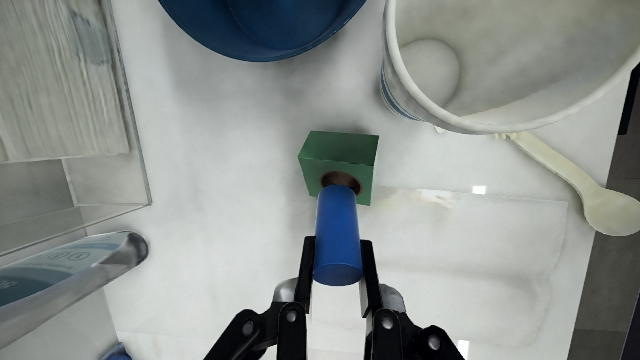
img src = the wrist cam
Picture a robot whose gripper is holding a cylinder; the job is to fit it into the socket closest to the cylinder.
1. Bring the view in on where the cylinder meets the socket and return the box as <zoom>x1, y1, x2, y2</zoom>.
<zoom>190, 110, 390, 310</zoom>
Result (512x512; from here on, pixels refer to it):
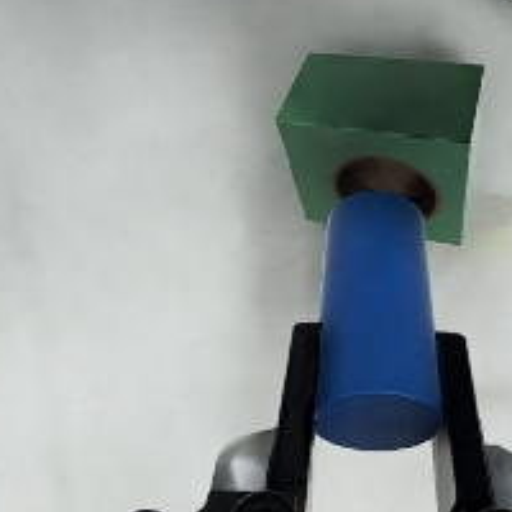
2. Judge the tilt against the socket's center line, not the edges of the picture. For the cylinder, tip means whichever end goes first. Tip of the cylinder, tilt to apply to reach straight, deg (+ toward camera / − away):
12°
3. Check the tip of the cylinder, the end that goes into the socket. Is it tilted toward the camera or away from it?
Away from it
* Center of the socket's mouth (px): (385, 193)
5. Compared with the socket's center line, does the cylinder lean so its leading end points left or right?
Left
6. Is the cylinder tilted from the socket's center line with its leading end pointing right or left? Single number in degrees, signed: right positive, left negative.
-12
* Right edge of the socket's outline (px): (435, 208)
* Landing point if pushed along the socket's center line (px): (386, 187)
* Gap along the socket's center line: 15 mm
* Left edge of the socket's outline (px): (336, 179)
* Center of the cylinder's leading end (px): (375, 225)
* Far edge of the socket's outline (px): (377, 220)
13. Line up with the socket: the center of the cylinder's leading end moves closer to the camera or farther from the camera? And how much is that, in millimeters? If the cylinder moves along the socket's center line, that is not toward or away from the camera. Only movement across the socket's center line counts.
Farther, 4 mm
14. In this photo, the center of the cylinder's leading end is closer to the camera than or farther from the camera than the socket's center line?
Closer
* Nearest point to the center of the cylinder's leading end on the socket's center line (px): (374, 231)
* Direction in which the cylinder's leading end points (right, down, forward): [0.05, -0.66, 0.75]
